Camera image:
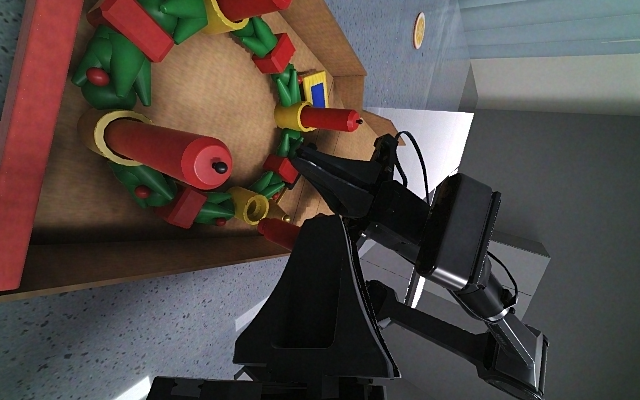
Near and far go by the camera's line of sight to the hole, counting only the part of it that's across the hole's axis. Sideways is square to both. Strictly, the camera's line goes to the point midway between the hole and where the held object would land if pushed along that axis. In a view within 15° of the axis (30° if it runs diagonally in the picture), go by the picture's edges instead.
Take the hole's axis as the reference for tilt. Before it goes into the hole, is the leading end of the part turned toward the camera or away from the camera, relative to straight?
away

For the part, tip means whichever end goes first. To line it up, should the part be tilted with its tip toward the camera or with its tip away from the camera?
Tilt it 6° with its tip toward the camera.

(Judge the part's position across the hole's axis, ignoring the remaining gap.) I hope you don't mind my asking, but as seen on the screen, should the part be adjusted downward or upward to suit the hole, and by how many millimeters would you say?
Upward, 8 mm
